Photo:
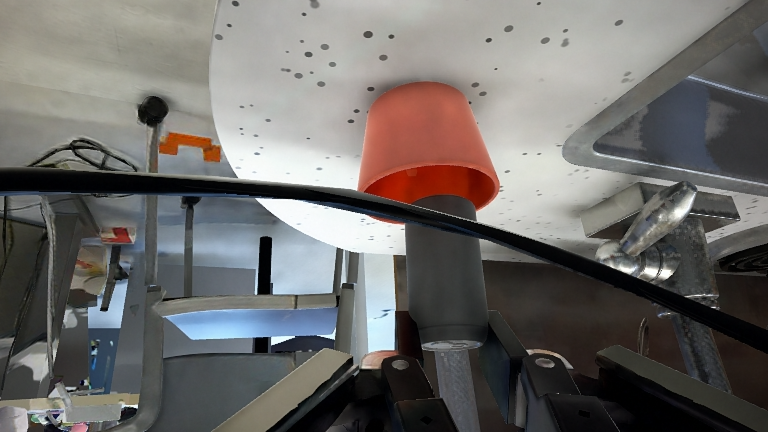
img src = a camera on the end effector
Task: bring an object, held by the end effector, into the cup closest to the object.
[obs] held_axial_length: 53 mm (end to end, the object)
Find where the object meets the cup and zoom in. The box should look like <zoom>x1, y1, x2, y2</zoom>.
<zoom>300, 80, 620, 400</zoom>
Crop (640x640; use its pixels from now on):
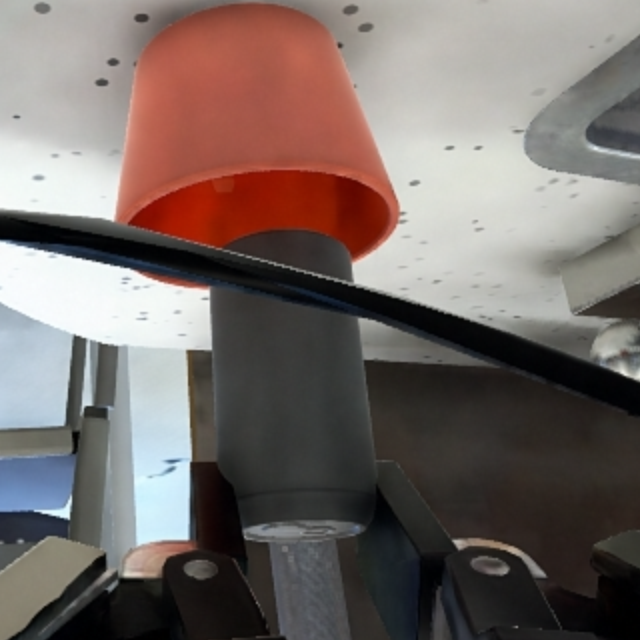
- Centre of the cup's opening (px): [255, 237]
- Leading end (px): [278, 255]
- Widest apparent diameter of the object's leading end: 139 px
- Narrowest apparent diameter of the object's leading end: 61 px
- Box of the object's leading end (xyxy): [209, 222, 347, 284]
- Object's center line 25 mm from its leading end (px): [288, 375]
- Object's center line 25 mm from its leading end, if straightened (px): [293, 377]
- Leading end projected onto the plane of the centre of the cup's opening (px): [275, 233]
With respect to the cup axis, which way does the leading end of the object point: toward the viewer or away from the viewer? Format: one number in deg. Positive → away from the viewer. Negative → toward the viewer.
+3
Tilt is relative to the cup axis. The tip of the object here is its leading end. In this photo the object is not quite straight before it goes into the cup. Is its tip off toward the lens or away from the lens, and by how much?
Away from the lens, 3°
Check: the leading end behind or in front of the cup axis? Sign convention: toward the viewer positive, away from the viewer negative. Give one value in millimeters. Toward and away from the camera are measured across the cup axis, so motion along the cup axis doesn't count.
+1
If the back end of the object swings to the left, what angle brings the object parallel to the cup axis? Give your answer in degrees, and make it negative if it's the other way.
-2
